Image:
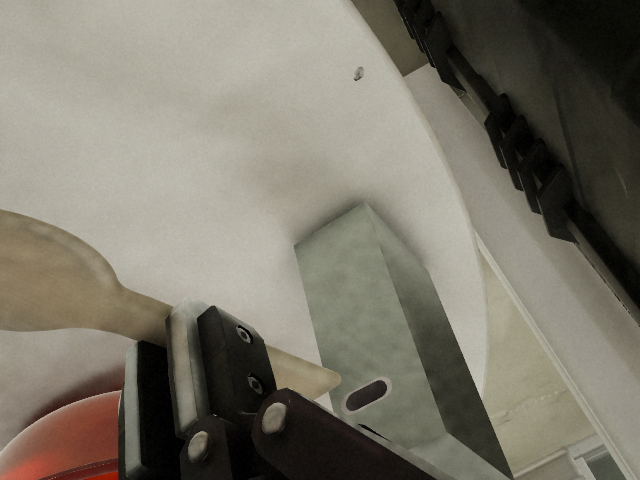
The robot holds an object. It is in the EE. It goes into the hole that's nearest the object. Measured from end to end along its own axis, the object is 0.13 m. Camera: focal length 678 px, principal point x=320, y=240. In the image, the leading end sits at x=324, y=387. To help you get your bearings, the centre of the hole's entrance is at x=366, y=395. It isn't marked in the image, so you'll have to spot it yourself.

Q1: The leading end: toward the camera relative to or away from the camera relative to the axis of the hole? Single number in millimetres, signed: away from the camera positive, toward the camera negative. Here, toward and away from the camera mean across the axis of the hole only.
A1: +7.5
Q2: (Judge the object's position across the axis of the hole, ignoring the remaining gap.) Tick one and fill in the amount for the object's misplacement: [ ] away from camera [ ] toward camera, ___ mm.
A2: Away from camera, 7.5 mm
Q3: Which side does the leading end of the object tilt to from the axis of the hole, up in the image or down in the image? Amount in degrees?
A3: Up, 8.4°
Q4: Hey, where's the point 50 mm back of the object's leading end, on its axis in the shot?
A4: x=208, y=345
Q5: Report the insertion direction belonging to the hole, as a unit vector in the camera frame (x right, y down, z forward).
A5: [0.54, 0.50, 0.68]
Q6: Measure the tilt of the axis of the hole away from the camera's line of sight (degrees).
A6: 36.0°
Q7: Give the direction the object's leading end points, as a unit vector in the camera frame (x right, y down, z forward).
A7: [0.59, 0.37, 0.71]
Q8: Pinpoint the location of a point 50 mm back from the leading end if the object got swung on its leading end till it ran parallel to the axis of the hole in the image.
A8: x=221, y=319
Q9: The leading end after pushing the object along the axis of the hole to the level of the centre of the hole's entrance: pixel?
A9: x=341, y=398
